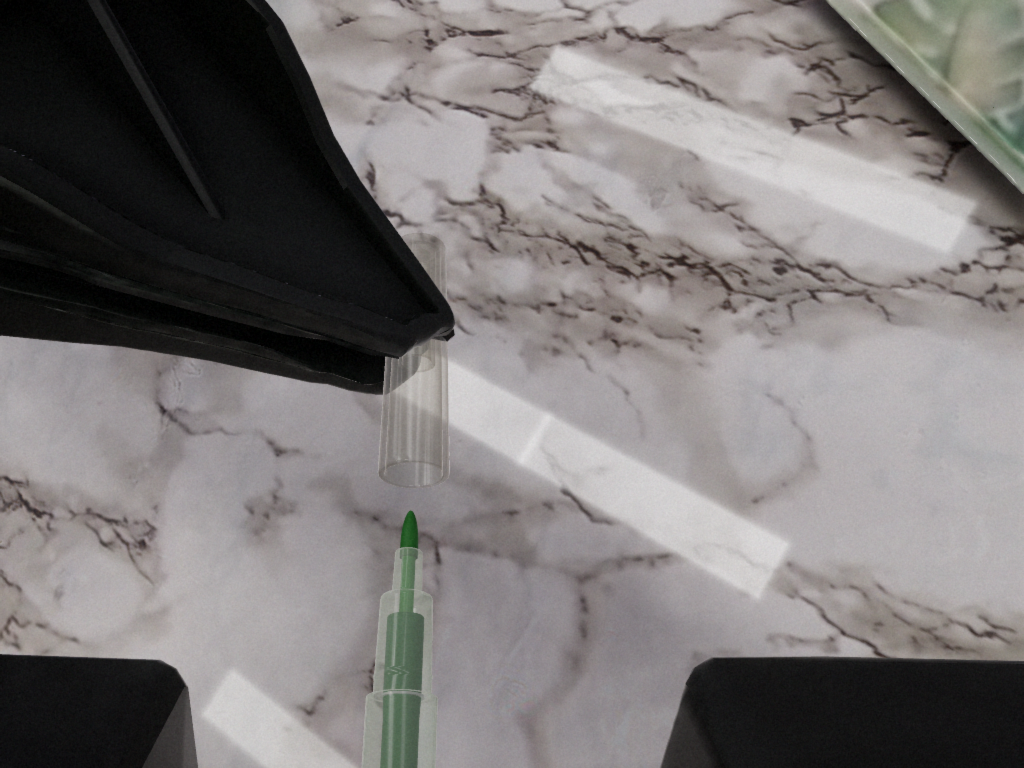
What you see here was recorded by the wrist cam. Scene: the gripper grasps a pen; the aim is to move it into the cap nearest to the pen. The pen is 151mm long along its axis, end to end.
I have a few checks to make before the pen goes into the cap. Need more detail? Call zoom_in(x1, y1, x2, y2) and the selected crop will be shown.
zoom_in(330, 410, 610, 690)
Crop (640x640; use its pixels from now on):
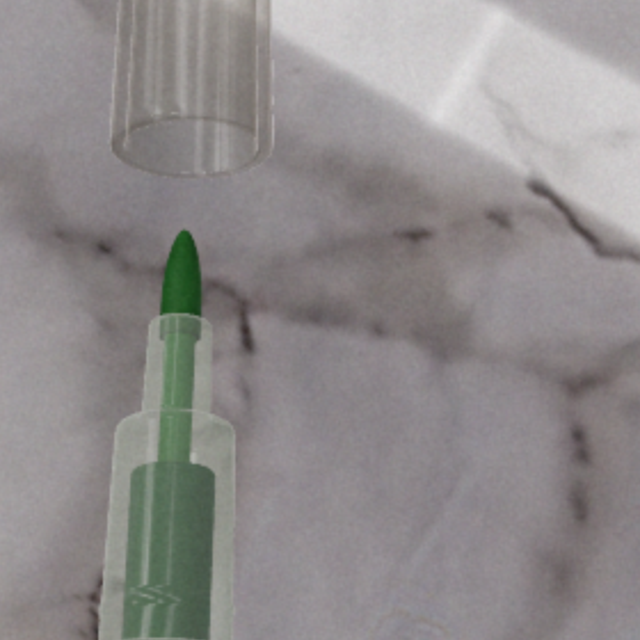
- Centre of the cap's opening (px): [191, 148]
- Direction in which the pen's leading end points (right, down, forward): [0.00, -0.88, 0.48]
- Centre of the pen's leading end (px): [184, 229]
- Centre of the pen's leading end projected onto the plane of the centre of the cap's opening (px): [186, 167]
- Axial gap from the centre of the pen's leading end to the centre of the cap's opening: 4.4 mm
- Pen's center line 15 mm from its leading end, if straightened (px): [179, 457]
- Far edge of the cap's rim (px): [190, 173]
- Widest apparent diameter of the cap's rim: 132 px
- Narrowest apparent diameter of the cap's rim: 53 px
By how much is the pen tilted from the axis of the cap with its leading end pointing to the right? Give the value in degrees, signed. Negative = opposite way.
1
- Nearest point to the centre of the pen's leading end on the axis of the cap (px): [190, 211]
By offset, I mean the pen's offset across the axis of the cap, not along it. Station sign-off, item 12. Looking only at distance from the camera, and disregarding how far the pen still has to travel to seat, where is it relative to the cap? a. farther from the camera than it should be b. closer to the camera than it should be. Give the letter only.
a
